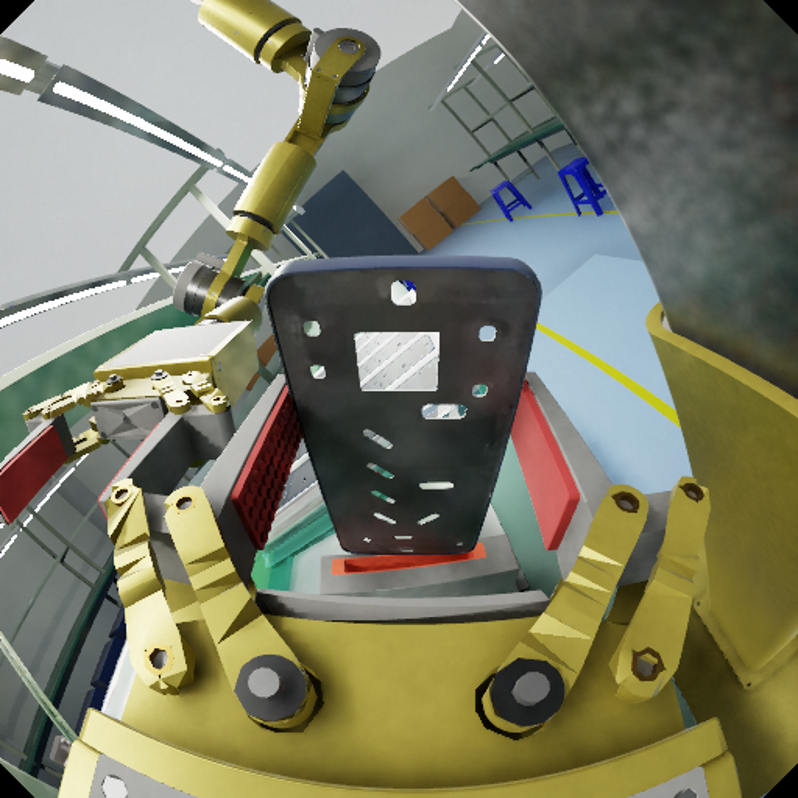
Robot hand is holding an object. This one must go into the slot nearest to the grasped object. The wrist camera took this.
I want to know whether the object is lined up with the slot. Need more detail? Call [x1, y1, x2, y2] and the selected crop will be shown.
[100, 220, 580, 700]
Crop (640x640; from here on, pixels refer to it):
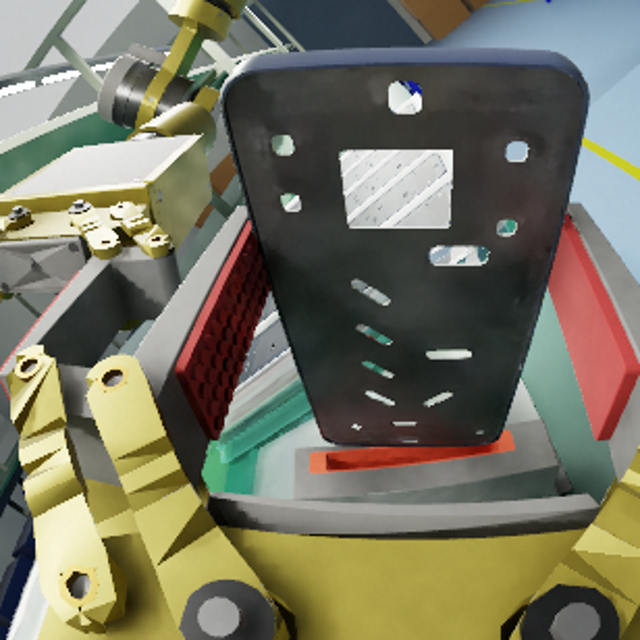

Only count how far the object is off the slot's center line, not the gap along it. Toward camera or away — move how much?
2.1 mm toward the camera.

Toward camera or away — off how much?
2.1 mm away from the camera.

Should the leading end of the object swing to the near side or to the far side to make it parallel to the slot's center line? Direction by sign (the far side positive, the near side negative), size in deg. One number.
-10

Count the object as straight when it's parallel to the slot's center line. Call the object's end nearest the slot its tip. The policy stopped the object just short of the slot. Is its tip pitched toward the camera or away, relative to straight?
Its tip is pitched away from the camera.

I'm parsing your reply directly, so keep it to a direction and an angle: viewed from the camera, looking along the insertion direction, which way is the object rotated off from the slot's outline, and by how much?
clockwise 7°

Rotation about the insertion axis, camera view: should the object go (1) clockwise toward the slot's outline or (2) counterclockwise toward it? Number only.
2

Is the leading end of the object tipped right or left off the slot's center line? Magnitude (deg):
1° left

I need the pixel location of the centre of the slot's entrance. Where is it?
(412, 454)

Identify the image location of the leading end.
(411, 439)

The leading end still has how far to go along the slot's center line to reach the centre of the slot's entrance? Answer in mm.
8.8 mm

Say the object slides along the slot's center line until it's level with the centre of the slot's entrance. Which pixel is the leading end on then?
(411, 450)
